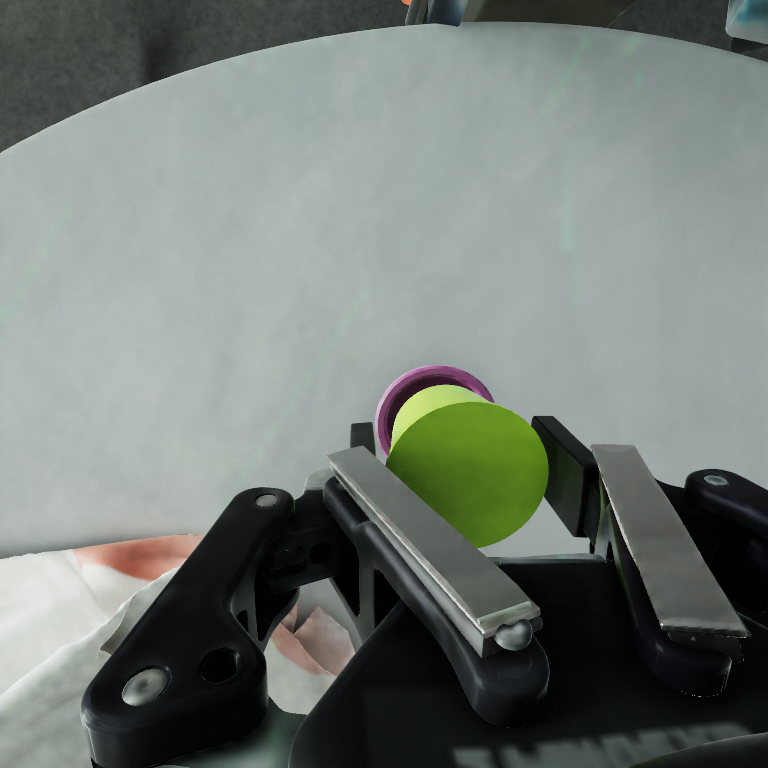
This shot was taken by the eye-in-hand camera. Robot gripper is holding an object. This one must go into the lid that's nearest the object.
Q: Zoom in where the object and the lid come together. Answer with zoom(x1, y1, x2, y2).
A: zoom(330, 310, 540, 520)
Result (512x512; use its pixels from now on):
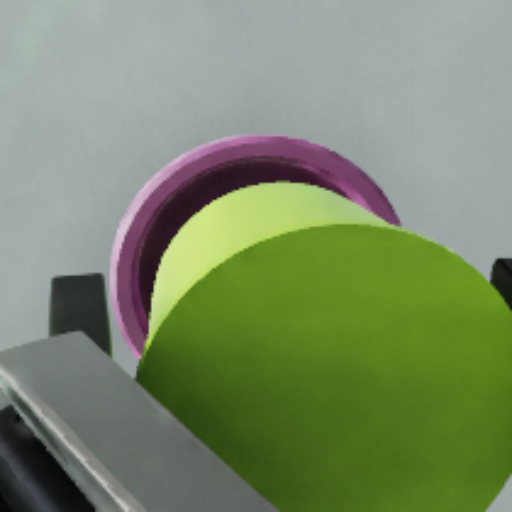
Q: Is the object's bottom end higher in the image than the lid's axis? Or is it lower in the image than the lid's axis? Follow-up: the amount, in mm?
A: higher, 1.6 mm
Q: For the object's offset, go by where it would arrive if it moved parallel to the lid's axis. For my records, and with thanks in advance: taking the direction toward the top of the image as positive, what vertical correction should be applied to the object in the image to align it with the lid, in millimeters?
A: -1.6 mm
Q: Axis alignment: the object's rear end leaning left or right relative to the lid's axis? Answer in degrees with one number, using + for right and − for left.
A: 0
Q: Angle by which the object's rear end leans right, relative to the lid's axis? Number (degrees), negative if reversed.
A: 0
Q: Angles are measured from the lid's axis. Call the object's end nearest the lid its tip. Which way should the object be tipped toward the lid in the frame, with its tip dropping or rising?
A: dropping
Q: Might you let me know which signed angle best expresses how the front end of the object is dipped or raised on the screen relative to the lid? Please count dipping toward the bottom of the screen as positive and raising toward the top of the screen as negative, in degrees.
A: -3°
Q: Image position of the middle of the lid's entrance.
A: (262, 278)
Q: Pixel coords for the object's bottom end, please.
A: (275, 293)
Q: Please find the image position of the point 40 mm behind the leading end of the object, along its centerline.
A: (336, 386)
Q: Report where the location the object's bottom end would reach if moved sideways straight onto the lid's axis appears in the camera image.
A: (282, 303)
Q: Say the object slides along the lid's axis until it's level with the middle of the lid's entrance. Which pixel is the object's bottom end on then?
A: (255, 269)
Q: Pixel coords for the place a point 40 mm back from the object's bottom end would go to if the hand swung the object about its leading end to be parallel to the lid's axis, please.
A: (335, 367)
